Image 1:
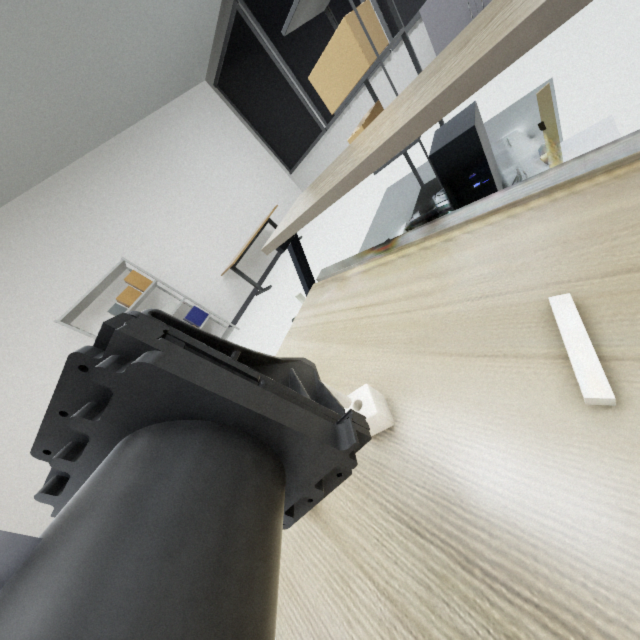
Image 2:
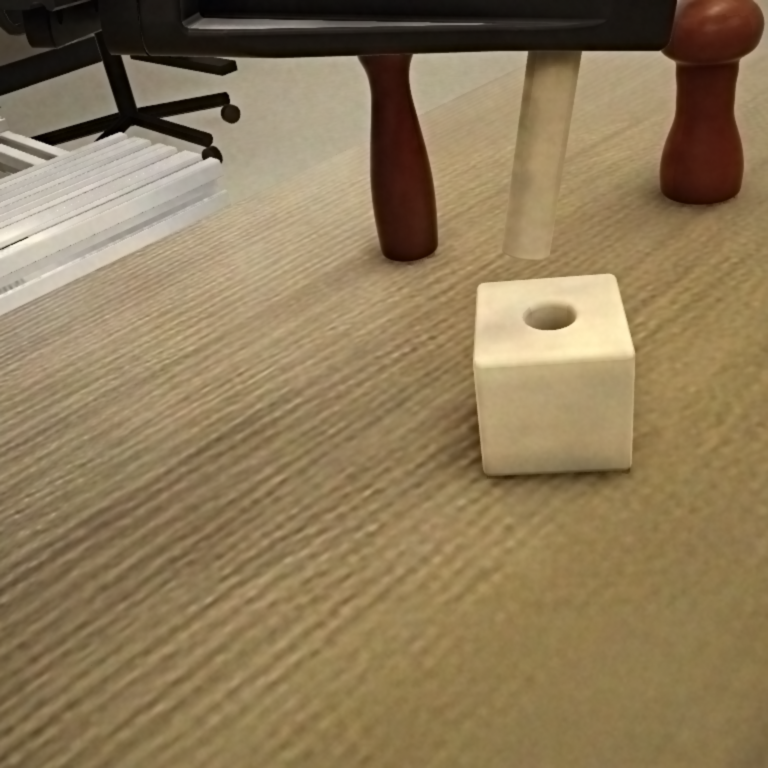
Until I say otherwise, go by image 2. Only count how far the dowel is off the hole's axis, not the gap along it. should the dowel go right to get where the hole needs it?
yes
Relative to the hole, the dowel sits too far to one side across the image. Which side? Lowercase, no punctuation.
left
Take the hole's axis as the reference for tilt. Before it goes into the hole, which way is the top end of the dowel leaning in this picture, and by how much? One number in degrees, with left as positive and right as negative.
-11°
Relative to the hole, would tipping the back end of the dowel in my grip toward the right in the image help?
No
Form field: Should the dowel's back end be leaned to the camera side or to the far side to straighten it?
The back end should be leaned 10° to the camera side.
